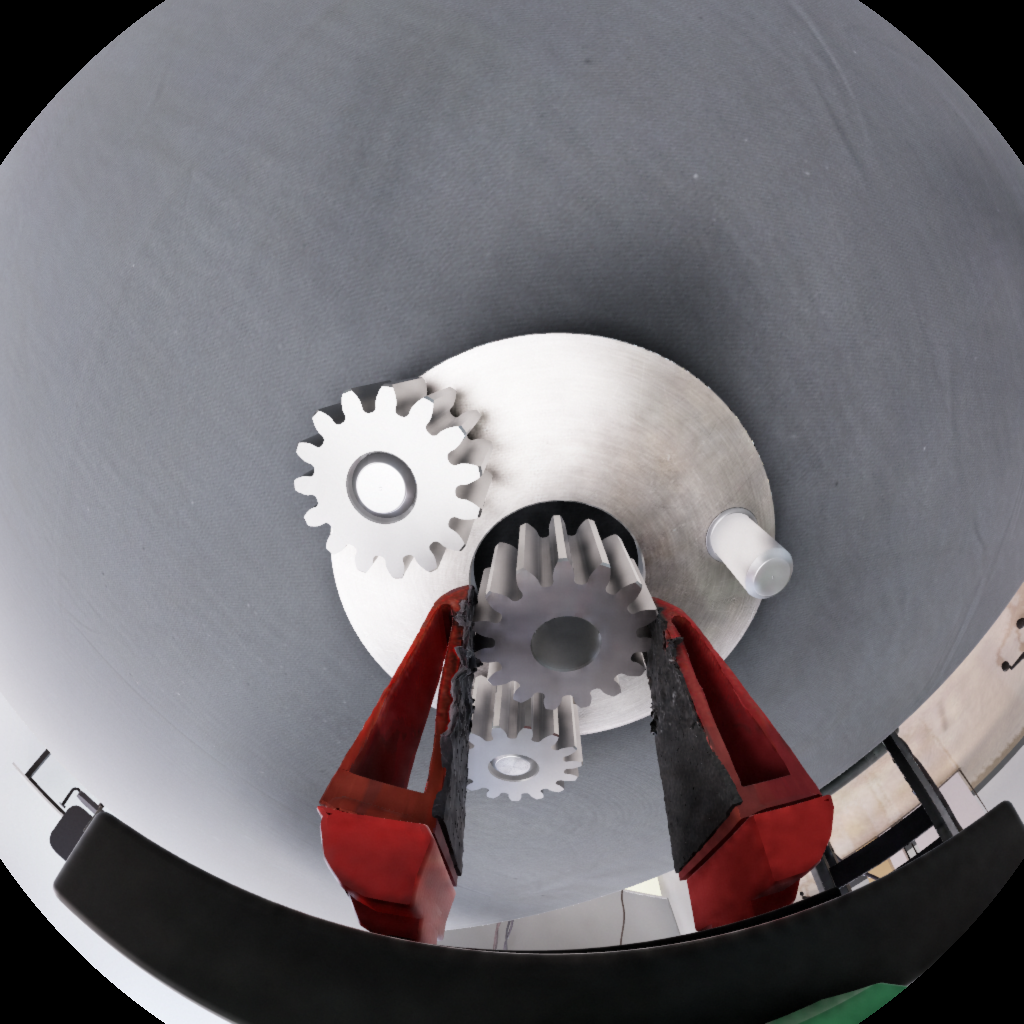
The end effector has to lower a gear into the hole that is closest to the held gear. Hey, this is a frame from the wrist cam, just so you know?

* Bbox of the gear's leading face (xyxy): [483, 514, 636, 648]
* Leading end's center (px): (560, 588)
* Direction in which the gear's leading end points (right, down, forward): [0.05, -0.34, 0.94]
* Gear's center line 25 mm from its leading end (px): (566, 644)

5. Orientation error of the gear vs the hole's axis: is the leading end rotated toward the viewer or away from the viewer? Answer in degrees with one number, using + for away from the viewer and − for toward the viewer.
+1

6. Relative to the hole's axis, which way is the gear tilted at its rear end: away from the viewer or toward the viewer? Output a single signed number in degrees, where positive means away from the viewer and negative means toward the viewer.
-1
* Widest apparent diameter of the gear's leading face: 155 px
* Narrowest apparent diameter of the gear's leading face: 134 px

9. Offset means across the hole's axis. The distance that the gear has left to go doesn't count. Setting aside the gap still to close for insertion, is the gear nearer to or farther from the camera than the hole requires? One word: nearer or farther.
nearer
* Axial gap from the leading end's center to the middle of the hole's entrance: 6.6 mm
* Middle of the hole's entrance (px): (557, 584)
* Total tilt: 1°
